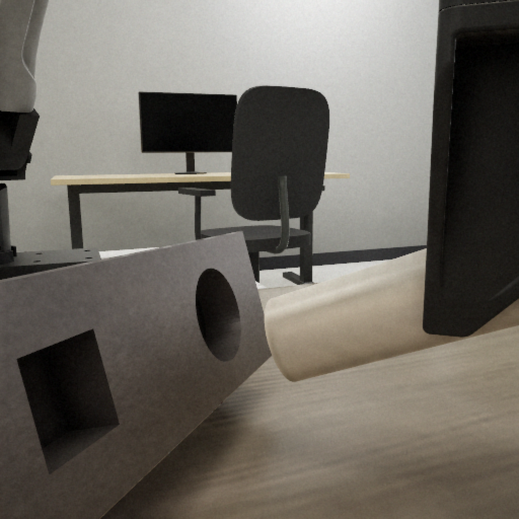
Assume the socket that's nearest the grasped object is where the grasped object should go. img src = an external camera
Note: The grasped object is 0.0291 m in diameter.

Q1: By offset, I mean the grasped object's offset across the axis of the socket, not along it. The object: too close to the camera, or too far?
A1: Too far
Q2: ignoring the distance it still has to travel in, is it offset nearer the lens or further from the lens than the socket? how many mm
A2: further from the lens, 5 mm
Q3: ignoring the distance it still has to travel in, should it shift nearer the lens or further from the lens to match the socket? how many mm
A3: nearer the lens, 5 mm
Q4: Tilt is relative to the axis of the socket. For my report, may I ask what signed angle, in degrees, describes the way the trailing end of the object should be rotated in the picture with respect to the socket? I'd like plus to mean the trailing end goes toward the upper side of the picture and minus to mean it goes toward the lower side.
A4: -5°
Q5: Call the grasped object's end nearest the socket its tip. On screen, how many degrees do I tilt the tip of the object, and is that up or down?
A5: 5°, up
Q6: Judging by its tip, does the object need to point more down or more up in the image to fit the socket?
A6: up
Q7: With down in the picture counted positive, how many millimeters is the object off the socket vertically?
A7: 13 mm
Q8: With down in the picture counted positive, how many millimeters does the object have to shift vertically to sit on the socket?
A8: -13 mm
